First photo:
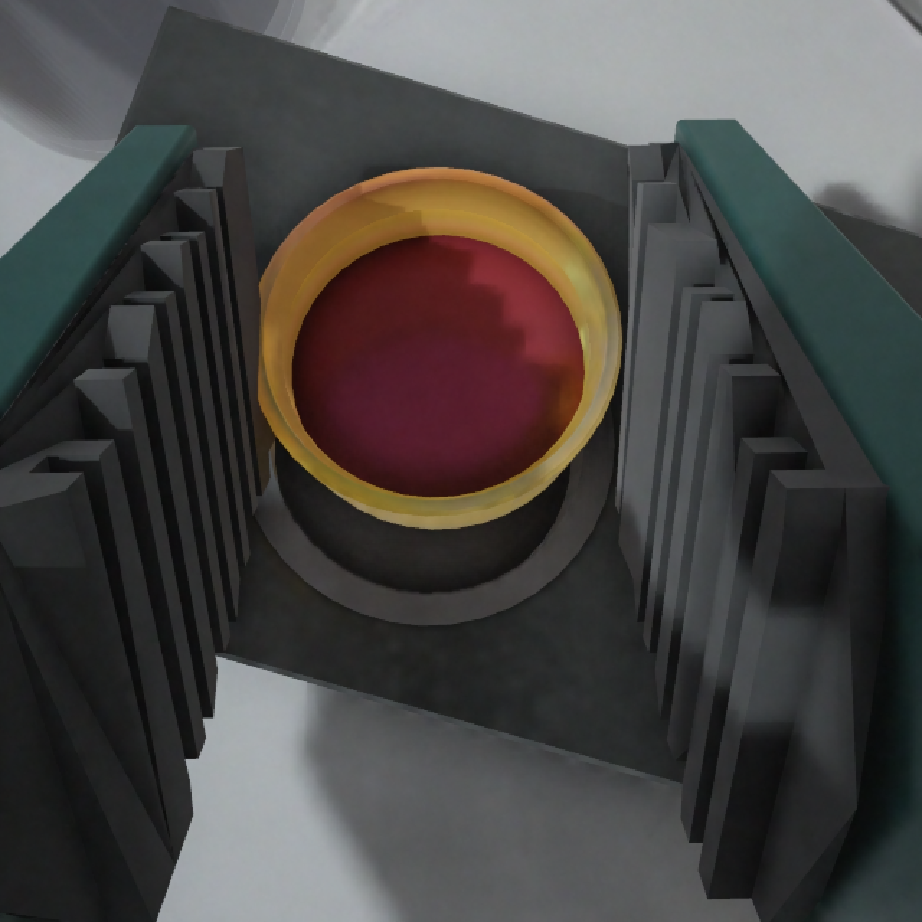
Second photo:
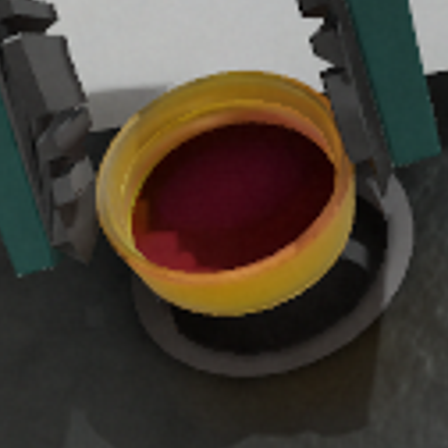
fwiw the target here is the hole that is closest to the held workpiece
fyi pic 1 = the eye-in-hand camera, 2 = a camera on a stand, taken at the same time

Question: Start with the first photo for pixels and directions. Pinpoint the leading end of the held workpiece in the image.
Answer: [439, 380]
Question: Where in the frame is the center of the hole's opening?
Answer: [428, 435]
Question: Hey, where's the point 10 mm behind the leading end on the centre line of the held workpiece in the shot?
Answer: [434, 333]
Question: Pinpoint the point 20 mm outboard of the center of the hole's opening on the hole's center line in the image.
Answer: [446, 371]
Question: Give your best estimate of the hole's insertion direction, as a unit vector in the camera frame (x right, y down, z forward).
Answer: [-0.09, 0.20, 0.98]
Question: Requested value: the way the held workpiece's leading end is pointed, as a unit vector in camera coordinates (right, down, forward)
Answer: [0.01, 0.27, 0.96]
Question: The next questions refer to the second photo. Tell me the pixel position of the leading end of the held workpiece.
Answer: [237, 221]
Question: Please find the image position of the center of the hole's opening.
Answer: [263, 250]
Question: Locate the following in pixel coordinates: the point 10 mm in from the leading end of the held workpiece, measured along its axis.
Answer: [217, 172]
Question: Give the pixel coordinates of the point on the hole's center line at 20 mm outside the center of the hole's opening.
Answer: [204, 153]
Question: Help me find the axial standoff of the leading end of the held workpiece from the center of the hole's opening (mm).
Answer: 9.8
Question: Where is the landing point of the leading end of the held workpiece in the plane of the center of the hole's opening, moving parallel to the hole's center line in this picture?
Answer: [265, 265]
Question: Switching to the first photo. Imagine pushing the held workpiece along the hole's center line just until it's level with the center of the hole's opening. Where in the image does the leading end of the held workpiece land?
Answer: [431, 410]
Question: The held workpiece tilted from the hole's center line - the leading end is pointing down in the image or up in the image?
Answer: Down
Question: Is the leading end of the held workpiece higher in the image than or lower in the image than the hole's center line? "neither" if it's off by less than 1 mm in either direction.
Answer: Higher
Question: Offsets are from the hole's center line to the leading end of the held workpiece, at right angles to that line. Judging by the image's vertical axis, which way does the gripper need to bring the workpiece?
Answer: Down
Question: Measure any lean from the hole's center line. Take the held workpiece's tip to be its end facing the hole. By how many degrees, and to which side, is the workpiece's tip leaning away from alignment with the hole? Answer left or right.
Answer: 6.0 degrees, right
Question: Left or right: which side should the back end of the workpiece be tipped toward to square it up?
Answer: Right
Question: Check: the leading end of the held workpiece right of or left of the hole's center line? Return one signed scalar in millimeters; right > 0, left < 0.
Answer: 0.2
